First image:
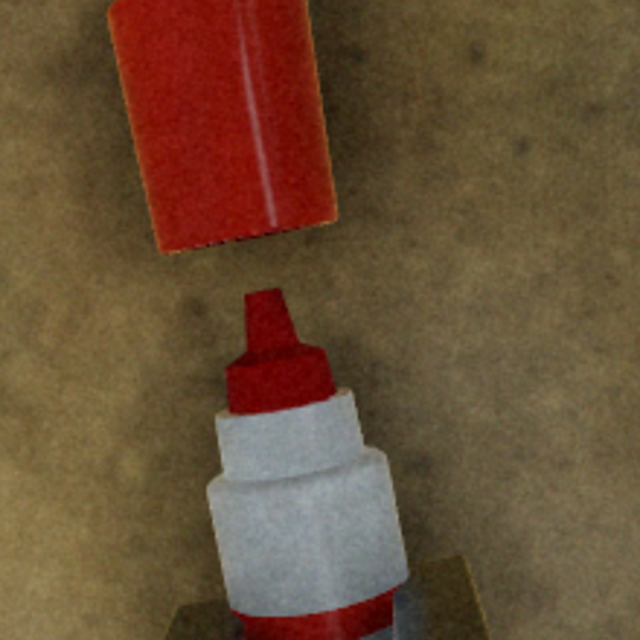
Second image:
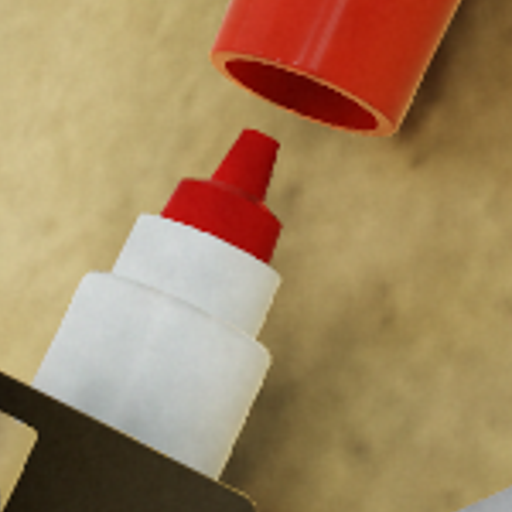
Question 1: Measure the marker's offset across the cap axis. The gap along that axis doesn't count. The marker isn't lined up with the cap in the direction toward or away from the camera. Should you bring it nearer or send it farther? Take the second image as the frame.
Farther
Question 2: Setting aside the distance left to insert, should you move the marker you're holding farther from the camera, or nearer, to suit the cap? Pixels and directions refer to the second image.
Farther
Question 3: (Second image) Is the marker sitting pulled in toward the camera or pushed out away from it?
Pulled in toward the camera, 1.7 mm.
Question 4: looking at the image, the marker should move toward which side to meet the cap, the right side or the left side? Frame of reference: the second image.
the right side
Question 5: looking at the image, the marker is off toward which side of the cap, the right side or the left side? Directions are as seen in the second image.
the left side
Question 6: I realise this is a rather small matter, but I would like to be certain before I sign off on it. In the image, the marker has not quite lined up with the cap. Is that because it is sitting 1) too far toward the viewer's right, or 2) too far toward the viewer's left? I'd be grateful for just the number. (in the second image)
2
